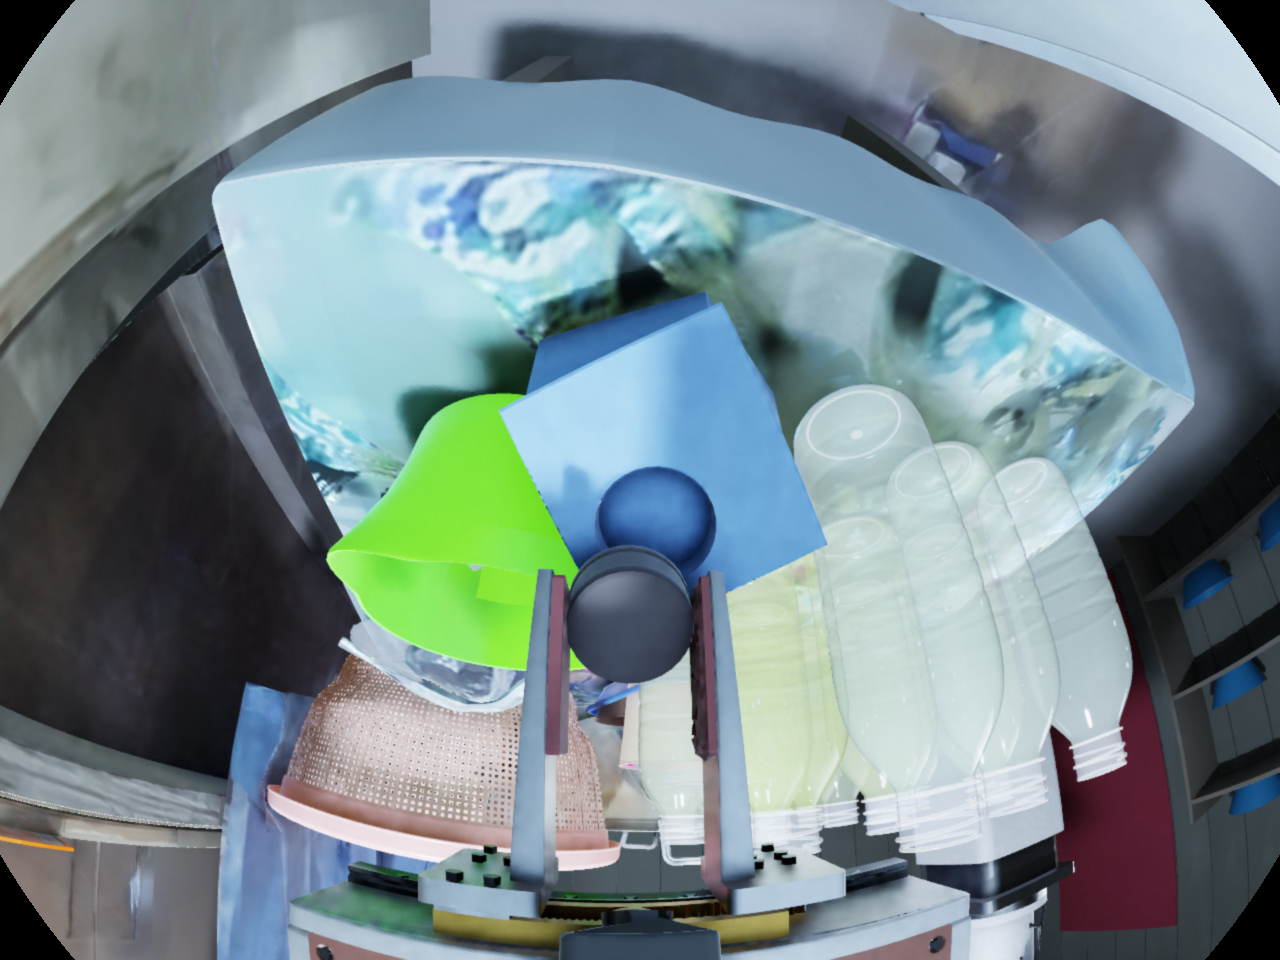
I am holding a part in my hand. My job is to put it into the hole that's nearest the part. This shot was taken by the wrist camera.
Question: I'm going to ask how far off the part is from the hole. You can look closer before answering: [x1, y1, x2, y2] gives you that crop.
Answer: [430, 320, 850, 740]
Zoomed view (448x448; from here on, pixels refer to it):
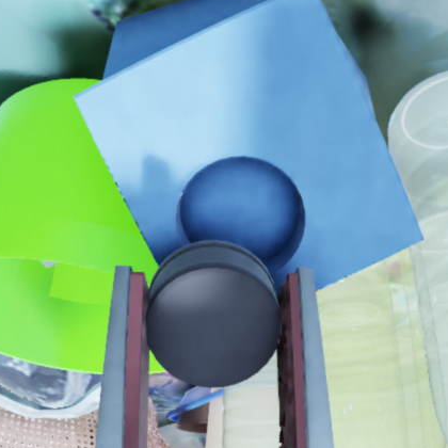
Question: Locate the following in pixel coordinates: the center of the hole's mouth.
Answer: (240, 220)
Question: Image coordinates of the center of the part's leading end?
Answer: (212, 299)
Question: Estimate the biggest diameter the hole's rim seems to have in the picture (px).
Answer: 130 px
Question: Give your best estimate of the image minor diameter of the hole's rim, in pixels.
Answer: 125 px
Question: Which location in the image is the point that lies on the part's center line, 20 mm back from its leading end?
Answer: (213, 331)
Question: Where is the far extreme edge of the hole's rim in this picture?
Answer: (237, 282)
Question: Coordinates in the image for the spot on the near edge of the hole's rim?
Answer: (243, 155)
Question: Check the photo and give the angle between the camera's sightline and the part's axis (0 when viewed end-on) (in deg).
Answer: 21.9°
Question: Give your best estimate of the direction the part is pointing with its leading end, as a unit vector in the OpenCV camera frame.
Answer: [-0.04, -0.14, 0.99]
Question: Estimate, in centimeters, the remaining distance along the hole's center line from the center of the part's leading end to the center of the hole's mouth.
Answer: Unclear when looking along the axis: roughly 0.00 to 0.70 cm. A look from the side would help.
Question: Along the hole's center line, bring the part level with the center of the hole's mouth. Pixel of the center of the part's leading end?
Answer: (212, 293)
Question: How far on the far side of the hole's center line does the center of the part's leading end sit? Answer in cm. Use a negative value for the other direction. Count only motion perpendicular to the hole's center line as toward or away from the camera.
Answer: +2.07
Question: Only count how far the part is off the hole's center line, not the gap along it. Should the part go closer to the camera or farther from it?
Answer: Closer
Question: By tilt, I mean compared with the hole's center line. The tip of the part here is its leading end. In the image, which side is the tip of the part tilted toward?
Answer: Left
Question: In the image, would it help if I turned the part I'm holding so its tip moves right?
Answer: Yes
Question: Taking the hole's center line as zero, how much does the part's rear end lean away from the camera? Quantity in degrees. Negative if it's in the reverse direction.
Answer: -0.1
